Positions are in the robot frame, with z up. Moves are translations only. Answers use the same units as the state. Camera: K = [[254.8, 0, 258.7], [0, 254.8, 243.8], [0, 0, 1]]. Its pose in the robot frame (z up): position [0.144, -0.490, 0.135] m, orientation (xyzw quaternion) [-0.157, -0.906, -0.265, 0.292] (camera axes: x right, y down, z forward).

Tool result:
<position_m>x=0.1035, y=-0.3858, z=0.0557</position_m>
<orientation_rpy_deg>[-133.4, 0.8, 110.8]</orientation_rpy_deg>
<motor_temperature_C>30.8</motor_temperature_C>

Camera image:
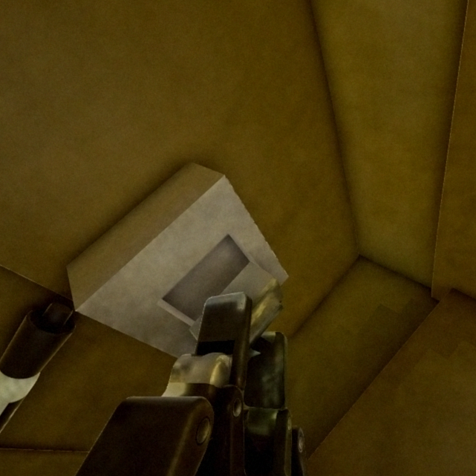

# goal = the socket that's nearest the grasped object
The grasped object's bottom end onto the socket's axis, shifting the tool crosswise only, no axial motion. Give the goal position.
x=0.1091, y=-0.4047, z=0.0557

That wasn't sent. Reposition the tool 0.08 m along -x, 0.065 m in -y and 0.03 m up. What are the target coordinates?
x=0.0235, y=-0.4508, z=0.0857
